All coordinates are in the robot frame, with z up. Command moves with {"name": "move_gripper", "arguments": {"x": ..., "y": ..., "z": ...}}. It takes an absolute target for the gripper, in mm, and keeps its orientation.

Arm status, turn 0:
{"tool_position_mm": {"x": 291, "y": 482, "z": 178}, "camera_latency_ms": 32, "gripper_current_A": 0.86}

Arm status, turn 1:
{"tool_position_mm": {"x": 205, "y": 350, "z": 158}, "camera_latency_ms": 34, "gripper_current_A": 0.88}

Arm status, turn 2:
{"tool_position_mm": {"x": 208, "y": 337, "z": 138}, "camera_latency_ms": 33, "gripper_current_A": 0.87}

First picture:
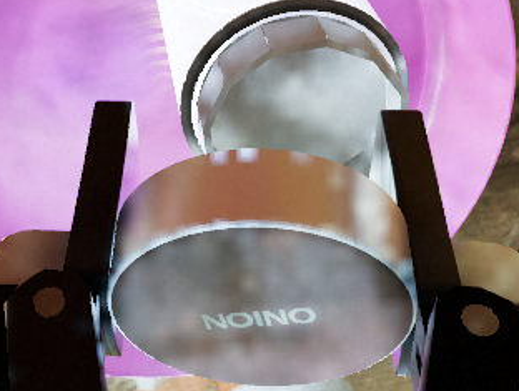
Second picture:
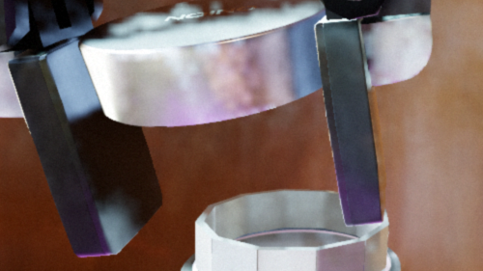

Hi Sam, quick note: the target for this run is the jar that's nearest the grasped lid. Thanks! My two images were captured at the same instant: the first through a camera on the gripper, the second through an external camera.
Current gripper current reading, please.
0.87 A

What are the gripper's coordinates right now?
{"x": 208, "y": 337, "z": 138}

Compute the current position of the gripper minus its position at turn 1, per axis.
{"x": 3, "y": -13, "z": -20}

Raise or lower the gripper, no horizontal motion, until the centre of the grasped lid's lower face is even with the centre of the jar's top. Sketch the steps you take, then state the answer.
Now at {"x": 208, "y": 337, "z": 138}
Move by {"x": 0, "y": 0, "z": -27}
x: 208 + 0 = 208
y: 337 + 0 = 337
z: 138 - 27 = 111
Answer: {"name": "move_gripper", "arguments": {"x": 208, "y": 337, "z": 111}}
